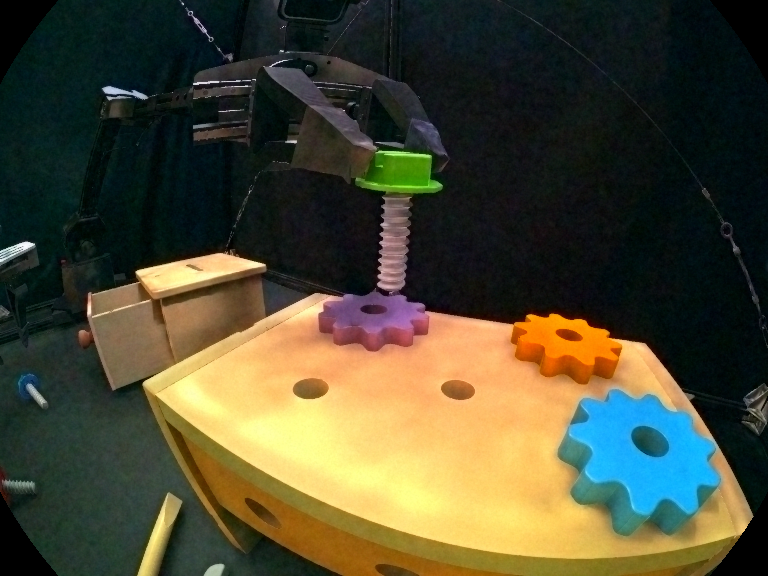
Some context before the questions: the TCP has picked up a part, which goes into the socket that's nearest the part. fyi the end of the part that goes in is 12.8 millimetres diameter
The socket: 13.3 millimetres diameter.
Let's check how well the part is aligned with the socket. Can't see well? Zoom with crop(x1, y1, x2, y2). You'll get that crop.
crop(280, 220, 440, 380)
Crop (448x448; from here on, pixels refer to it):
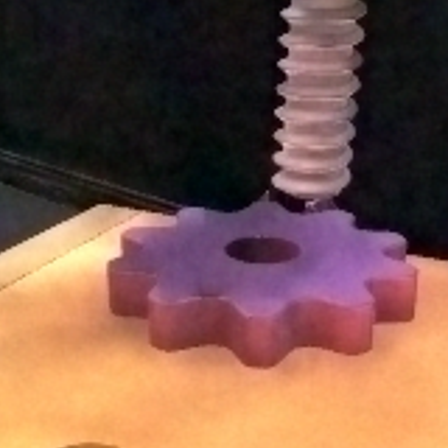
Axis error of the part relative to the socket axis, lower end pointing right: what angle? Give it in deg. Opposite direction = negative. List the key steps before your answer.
Lower end at (305, 188)
20 mm back along its center line: (314, 73)
If it were straight, that would be at (309, 66)
The difference has a component of 3.9 px right
At about 6.46 px/mm, that's 3.9 / 6.46 = 0.6 mm
Its back end leans asin(0.6 / 20) = 2° that way, so its lower end points left
Final answer: -2
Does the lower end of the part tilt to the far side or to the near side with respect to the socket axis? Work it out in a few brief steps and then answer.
If it were straight, the part would be seen about 73° from end-on
It's seen about 61° from end-on
Its back end leans 73 - 61 = 12° to the near side, so its lower end points to the far side
Final answer: far side
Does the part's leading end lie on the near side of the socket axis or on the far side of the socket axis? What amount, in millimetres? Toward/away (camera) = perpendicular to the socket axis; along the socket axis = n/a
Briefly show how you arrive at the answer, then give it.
Lower end at (305, 188), socket at (263, 249)
Gap along the axis ≈ 12.8 mm
Pushed straight in, it lands at (303, 261)
Its miss has a component of 11.2 px to the near side
Scale that way ≈ 2.15 px/mm
Offset = 11.2 / 2.15 = 5.2 mm
Final answer: near side, 5.2 mm
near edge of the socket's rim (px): (262, 263)
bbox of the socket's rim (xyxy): [225, 235, 301, 263]
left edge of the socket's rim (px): (224, 248)
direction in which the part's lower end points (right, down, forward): [-0.06, 0.87, 0.48]
